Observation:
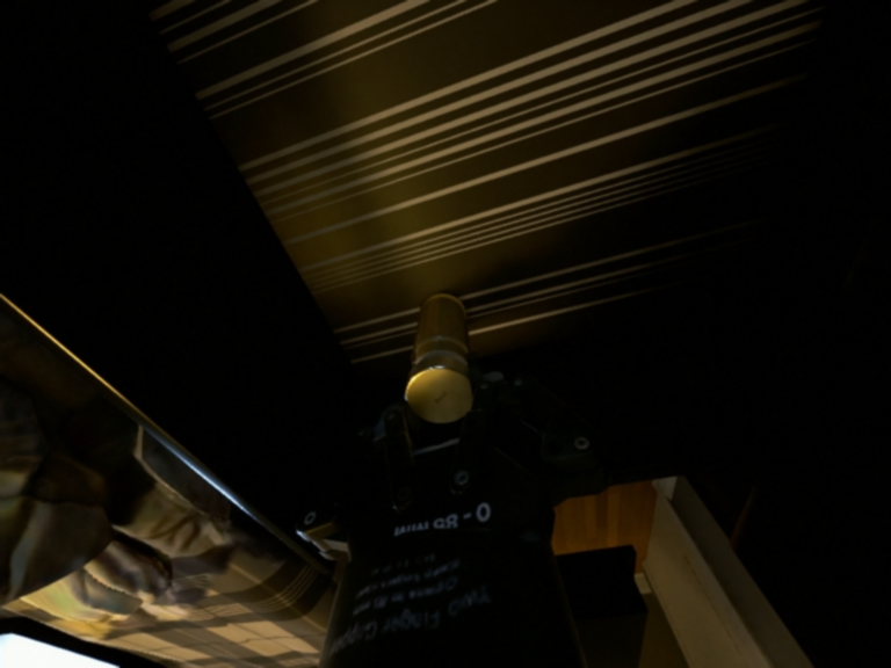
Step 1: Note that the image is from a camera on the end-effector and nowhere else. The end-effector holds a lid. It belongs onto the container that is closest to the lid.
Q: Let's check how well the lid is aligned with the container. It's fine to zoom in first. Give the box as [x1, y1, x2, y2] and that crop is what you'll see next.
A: [370, 300, 510, 440]
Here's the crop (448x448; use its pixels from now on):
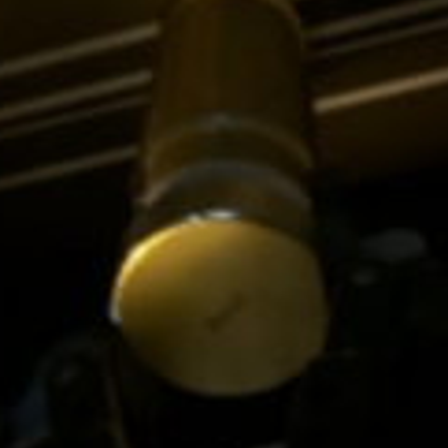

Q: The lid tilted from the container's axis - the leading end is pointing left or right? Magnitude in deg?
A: 0 degrees

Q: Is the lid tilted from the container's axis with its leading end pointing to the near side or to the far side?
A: far side

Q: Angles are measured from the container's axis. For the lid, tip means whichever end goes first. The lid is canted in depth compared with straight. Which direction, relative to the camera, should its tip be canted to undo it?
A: Toward the camera
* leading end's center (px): [226, 269]
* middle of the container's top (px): [228, 200]
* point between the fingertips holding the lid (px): [235, 230]
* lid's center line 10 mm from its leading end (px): [225, 301]
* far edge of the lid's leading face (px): [224, 353]
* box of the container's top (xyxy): [134, 122, 319, 270]
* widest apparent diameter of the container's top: 186 px
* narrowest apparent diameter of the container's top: 147 px
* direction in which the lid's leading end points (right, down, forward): [0.00, -0.47, 0.88]
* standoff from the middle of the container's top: 23.2 mm
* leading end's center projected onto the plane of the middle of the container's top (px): [228, 198]
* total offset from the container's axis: 0.5 mm
